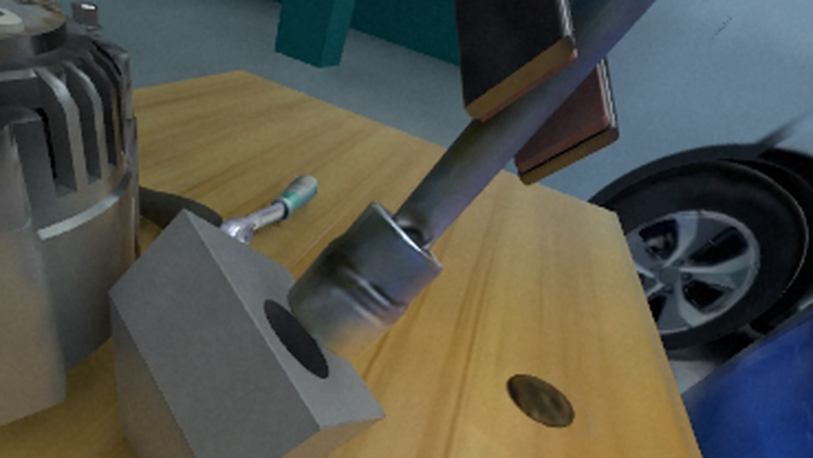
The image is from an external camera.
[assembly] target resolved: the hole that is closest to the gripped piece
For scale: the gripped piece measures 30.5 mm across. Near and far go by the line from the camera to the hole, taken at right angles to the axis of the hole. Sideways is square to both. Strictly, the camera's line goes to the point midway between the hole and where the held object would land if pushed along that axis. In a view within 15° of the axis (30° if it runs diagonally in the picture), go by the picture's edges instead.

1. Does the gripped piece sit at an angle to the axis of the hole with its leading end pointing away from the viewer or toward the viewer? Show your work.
If it were straight, the gripped piece would be seen about 78° from end-on
It's seen about 71° from end-on
Its rear end leans 78 - 71 = 7° toward the viewer, so its leading end points away from the viewer
Final answer: Away
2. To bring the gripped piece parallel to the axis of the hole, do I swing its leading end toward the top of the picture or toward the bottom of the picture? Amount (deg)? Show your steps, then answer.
Leading end at (323, 324)
50 mm back along its center line: (449, 191)
If it were straight, that would be at (463, 210)
The difference has a component of 23.1 px toward the top of the picture
At about 3.75 px/mm, that's 23.1 / 3.75 = 6.2 mm
Its rear end leans asin(6.2 / 50) = 7° that way, so its leading end points toward the bottom of the picture
Final answer: 7 degrees up
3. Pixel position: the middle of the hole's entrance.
(297, 338)
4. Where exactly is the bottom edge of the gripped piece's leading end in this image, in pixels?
(357, 358)
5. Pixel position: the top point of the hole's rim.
(266, 299)
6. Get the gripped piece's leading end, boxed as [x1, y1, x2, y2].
[286, 289, 358, 360]
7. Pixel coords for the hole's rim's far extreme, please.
(307, 331)
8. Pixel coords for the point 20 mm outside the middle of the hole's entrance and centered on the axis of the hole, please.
(347, 298)
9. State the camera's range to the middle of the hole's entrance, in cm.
14.1 cm
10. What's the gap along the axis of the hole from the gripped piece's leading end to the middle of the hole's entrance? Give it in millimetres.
8.9 mm
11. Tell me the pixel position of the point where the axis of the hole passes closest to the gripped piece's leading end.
(319, 321)
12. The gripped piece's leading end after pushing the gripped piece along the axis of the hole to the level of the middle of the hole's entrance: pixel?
(302, 341)
